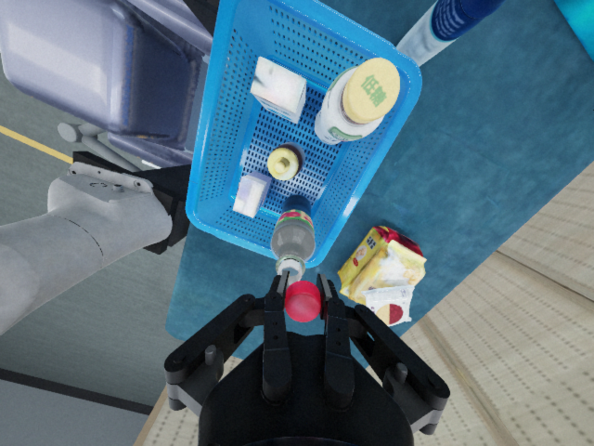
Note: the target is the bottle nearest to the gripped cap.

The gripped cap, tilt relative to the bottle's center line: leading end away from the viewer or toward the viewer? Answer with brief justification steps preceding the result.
If it were straight, the gripped cap would be seen about 46° from end-on
It's seen about 36° from end-on
Its back end leans 46 - 36 = 10° toward the viewer, so its leading end points away from the viewer
Final answer: away
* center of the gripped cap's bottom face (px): [302, 295]
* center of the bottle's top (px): [289, 276]
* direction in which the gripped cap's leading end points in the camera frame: [0.03, -0.24, 0.97]
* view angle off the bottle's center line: 40 degrees
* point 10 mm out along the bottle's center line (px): [288, 283]
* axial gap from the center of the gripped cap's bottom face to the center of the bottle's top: 25.0 mm
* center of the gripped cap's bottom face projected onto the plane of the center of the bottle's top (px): [302, 276]
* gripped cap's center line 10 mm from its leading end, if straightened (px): [302, 304]
